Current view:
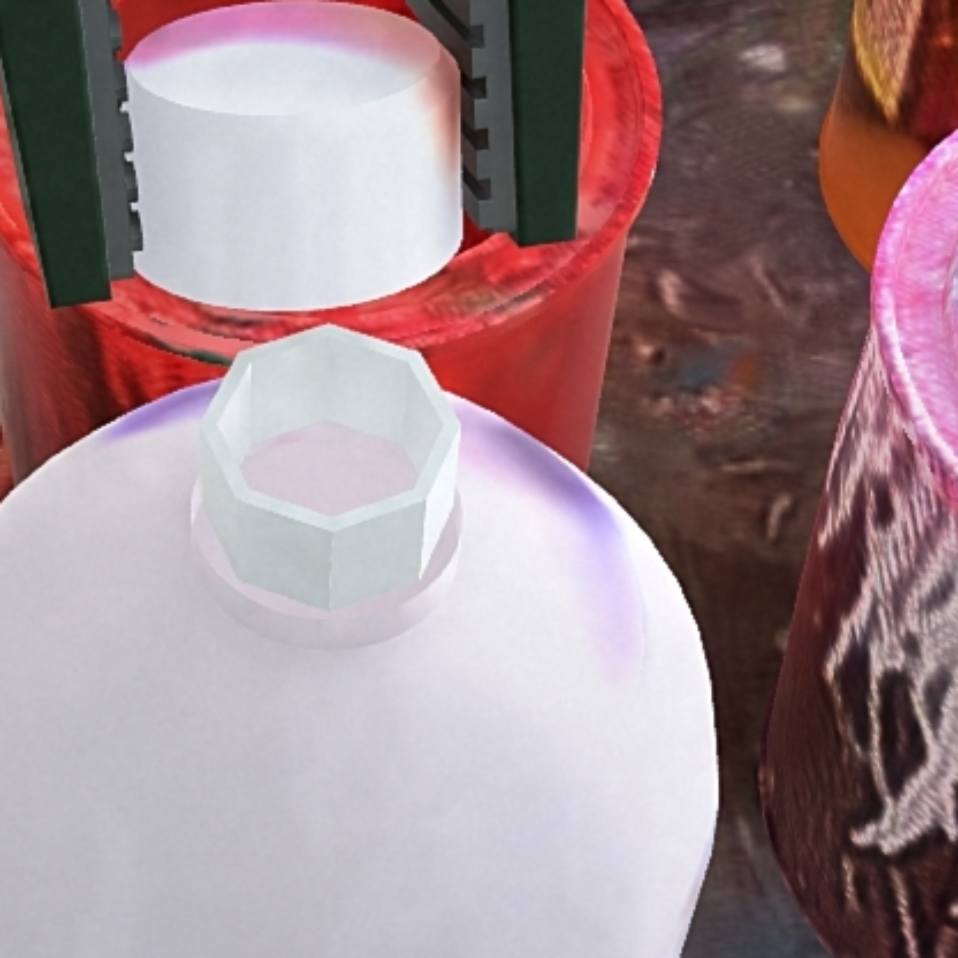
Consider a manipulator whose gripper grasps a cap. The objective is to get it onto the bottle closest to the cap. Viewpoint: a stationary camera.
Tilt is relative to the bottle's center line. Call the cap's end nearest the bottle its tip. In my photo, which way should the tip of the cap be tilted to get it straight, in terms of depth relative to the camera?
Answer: Away from the camera
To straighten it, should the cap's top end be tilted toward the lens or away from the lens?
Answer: Toward the lens, 21 degrees.
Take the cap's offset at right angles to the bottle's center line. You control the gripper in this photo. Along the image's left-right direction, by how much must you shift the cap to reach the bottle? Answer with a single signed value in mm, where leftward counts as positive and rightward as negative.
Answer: -3.5 mm
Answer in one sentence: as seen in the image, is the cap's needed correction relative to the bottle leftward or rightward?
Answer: Its needed correction is rightward.
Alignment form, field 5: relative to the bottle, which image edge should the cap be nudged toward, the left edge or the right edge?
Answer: Right edge
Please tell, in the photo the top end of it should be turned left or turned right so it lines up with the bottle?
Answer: right
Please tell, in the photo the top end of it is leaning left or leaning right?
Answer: left
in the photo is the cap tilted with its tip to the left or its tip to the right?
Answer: right
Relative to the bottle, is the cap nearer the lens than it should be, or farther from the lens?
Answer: Farther
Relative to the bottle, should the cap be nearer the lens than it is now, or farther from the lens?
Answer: Nearer
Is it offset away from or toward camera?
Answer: Away
